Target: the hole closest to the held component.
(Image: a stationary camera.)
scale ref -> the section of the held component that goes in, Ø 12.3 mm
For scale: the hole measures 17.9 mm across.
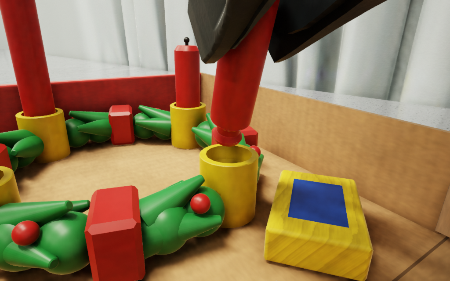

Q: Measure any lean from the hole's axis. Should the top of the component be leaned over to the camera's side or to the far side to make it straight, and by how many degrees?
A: To the far side, 18 degrees.
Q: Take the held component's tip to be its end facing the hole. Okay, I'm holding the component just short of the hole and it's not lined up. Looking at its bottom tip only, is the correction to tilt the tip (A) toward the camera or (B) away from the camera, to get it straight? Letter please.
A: A
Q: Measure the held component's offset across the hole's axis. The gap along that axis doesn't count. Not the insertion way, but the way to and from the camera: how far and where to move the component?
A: 4 mm closer to the camera
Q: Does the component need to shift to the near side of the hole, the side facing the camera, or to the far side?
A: near
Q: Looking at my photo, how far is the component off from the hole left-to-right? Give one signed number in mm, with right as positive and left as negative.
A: -1 mm
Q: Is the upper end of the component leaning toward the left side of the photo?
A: No
